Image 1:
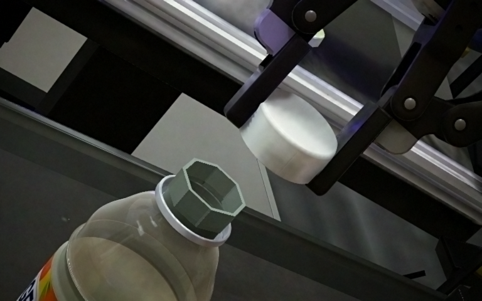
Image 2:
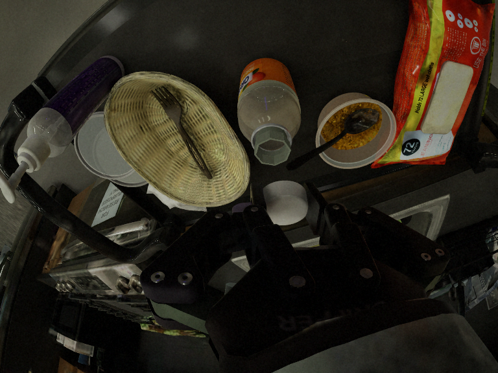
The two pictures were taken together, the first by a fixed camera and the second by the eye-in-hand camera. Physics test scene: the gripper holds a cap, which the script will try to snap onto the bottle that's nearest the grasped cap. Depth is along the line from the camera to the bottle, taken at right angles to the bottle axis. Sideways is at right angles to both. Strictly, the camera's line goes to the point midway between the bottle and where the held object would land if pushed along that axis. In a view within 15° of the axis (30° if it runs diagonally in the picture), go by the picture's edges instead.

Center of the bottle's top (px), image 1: [214, 186]
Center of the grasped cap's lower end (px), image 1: [277, 148]
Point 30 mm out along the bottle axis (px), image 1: [262, 134]
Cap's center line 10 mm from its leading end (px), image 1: [294, 128]
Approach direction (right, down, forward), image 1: [-0.59, 0.65, 0.48]
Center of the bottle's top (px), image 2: [272, 152]
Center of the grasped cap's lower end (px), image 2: [282, 196]
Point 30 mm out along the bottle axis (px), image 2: [275, 181]
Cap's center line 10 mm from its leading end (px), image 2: [283, 208]
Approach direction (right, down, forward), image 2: [0.00, -0.75, 0.66]
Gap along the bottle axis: 35.0 mm
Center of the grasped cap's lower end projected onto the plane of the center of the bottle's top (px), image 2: [278, 162]
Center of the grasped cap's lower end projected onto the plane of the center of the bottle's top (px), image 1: [220, 210]
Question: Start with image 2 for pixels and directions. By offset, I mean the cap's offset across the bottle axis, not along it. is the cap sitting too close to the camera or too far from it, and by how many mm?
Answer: too far from the camera, 11.6 mm
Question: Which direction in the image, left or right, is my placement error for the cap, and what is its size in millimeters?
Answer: Right, 3.8 mm
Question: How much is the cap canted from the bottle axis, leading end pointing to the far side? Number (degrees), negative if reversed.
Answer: +1
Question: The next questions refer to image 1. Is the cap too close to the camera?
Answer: Yes.
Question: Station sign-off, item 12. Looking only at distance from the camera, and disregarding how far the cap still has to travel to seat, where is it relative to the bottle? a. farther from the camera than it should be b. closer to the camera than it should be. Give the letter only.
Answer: b
